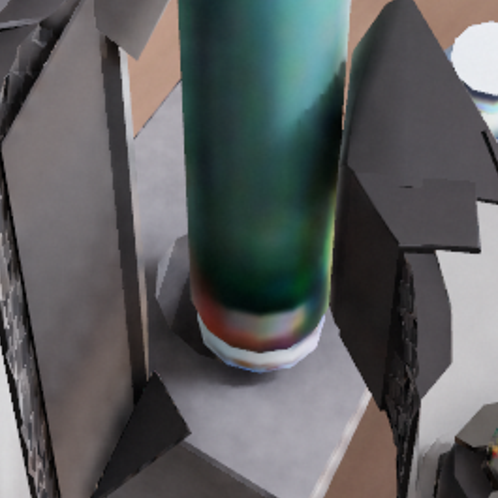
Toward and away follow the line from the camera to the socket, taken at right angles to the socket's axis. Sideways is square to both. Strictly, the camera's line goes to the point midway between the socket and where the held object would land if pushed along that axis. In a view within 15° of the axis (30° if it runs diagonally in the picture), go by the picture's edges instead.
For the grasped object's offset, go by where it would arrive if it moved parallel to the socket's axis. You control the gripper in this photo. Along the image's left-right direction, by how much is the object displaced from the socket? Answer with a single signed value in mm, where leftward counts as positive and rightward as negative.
-3.6 mm
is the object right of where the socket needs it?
yes
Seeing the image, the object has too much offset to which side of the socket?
The right
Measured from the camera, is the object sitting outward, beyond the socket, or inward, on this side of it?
Inward
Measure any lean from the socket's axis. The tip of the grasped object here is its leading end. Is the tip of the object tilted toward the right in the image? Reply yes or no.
yes
